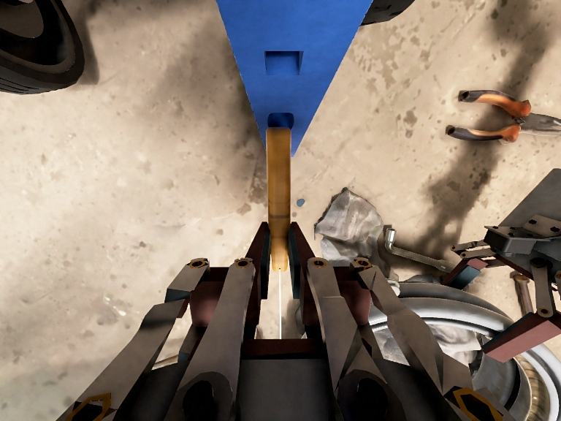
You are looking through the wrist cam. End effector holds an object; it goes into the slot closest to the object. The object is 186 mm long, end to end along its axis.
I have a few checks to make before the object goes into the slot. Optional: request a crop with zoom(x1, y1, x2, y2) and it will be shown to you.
zoom(160, 70, 400, 310)
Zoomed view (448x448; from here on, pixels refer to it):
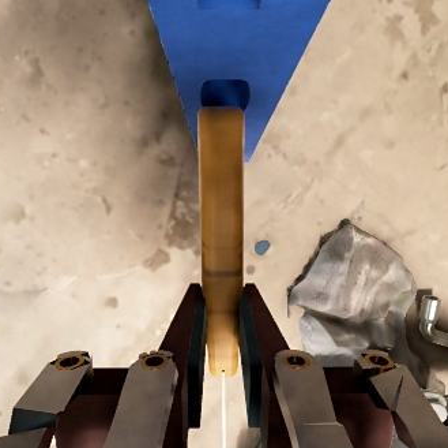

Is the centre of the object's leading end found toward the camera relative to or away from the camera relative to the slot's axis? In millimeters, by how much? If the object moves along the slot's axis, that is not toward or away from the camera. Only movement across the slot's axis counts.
toward, 3.5 mm

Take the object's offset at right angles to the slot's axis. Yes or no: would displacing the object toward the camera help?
No

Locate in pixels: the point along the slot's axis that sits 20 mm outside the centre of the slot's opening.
(225, 156)

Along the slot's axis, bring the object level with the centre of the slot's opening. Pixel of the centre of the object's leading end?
(220, 97)

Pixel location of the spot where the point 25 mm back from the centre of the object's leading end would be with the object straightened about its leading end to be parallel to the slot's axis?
(221, 180)

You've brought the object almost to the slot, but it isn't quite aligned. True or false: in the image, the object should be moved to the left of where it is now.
False

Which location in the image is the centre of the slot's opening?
(225, 100)

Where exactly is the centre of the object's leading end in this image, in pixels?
(220, 109)

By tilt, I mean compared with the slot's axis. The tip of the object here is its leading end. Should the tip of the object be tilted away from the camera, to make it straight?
Yes

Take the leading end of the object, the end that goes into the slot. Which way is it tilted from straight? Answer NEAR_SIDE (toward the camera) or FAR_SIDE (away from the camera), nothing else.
NEAR_SIDE

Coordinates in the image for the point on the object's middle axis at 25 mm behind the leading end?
(221, 180)

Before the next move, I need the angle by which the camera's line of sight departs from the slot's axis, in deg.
71.7 degrees
